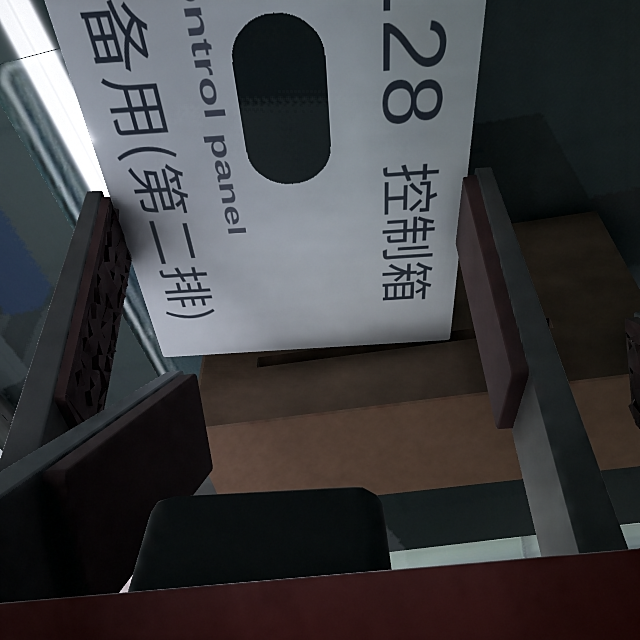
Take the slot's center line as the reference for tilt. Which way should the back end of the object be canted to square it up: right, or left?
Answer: It should be canted left.

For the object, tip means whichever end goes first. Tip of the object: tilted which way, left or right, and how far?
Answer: 6° to the left

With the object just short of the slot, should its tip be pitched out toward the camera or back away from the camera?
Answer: Out toward the camera

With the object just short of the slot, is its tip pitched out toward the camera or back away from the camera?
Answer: Back away from the camera

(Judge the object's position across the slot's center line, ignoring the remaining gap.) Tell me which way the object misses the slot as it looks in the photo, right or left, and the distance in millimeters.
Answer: Left, 26.0 millimeters

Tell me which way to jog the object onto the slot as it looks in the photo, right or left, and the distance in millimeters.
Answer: Right, 26.0 millimeters
